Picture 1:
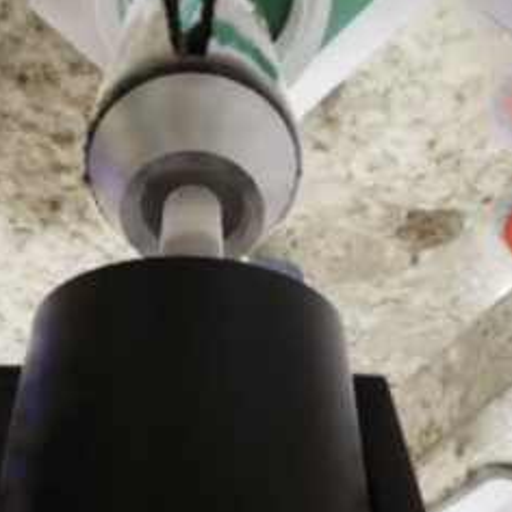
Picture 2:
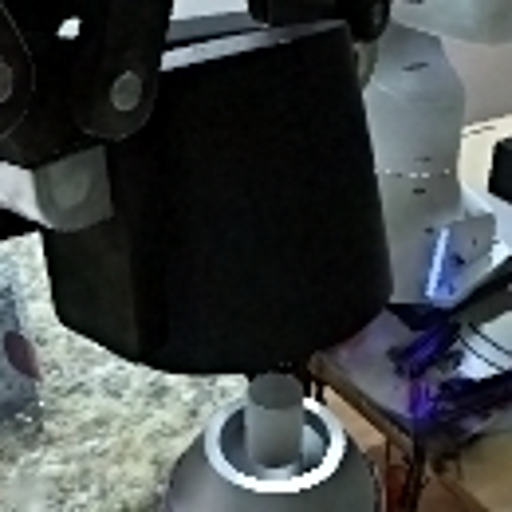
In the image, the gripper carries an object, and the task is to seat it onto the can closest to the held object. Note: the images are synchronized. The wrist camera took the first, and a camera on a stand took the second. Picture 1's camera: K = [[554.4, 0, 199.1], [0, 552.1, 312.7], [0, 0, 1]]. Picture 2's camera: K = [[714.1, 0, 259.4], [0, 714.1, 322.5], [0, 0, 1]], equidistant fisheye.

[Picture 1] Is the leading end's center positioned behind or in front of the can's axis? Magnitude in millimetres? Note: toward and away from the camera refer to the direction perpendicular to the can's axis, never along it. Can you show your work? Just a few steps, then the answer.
Picture 1: leading end at x=189, y=347, can at x=191, y=258
Picture 2: leading end at x=257, y=303, can at x=275, y=389
Let g be the gap along the axis, d the offset away from picture 1's camera, and s the offset to the right in picture 1
s ≈ -0.2 mm
In picture 1 it looks 15.0 mm out along the axis: 0.6 g + 0.8 d = 15.0
In picture 2 it looks -3.5 mm across the axis (right is positive): -0.81 d - 0.58 s = -3.5
Solving: g = 19.0 mm, d = 4.5 mm
Answer: Behind, 4.5 mm
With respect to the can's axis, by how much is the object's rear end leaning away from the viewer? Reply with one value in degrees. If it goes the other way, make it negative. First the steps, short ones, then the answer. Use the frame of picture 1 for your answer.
If it were straight, the object would be seen about 46° from end-on
It's seen about 62° from end-on
Its rear end leans 62 - 46 = 16° away from the viewer, so its leading end points toward the viewer
Answer: 16
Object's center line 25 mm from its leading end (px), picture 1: x=184, y=499
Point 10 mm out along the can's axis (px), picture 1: x=191, y=292
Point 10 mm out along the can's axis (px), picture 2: x=275, y=350
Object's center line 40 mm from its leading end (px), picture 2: x=206, y=93
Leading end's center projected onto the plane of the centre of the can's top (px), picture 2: x=257, y=380
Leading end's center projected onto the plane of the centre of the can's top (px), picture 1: x=190, y=276
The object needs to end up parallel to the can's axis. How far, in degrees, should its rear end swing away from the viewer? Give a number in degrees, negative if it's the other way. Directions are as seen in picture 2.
-10
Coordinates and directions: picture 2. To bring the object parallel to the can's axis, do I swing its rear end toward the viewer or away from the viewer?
Toward
